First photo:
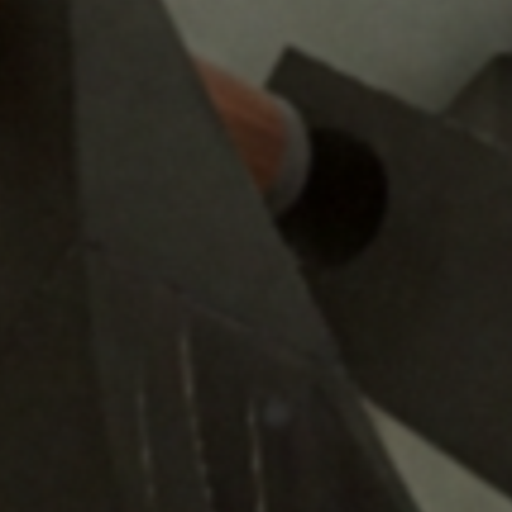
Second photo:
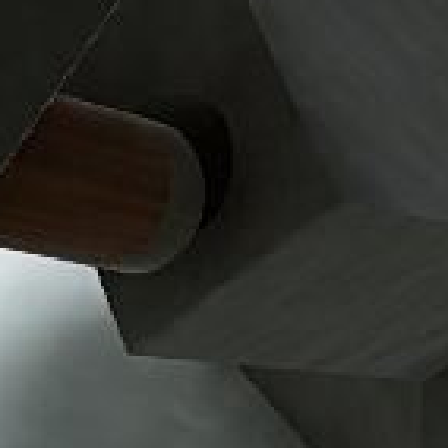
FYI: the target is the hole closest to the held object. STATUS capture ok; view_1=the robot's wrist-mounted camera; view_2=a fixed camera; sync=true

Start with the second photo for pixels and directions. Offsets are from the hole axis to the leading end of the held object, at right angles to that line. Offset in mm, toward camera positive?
2.8 mm

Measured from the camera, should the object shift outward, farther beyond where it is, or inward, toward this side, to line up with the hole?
Outward

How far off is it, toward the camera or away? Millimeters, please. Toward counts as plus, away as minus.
+2.8 mm

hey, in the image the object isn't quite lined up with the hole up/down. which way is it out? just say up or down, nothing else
down

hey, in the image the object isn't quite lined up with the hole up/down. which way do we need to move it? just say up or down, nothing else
up

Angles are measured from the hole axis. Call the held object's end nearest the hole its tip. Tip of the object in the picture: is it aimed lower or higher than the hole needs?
lower
